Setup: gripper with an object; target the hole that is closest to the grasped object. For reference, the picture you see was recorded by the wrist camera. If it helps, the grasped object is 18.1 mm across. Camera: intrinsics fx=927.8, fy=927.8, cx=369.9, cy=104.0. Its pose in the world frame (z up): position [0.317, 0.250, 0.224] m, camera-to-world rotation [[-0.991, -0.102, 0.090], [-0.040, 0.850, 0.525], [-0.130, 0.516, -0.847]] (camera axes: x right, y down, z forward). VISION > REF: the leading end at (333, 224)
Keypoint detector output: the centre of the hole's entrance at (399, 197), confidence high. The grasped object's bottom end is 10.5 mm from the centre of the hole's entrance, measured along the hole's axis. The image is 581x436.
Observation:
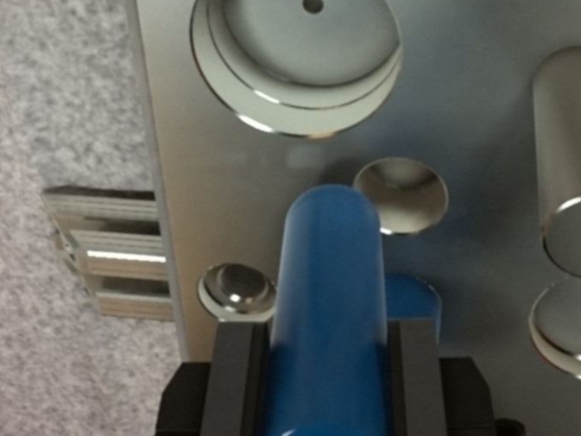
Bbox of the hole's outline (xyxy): [354, 158, 445, 233]
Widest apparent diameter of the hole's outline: 92 px
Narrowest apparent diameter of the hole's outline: 73 px
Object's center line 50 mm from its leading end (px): (327, 405)
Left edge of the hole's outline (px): (353, 187)
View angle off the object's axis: 31°
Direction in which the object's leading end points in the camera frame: [-0.02, -0.39, 0.92]
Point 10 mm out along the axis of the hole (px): (394, 228)
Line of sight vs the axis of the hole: 37°
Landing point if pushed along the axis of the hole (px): (341, 191)
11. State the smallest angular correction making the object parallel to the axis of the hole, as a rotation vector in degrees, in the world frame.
[-9, 8, 0]
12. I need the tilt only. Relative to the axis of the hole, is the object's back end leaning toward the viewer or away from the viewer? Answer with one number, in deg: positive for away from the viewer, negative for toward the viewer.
-10
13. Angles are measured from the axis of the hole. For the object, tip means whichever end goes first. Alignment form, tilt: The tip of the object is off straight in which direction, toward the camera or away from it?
The tip is off straight by 10° away from the camera.
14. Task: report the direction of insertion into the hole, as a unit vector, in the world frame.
[0.00, 0.00, -1.00]
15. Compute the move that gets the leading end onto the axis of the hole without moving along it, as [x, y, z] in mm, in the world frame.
[-11.7, -0.2, 0.0]
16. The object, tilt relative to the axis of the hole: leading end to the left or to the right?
Left
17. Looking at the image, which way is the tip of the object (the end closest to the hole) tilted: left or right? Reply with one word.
left
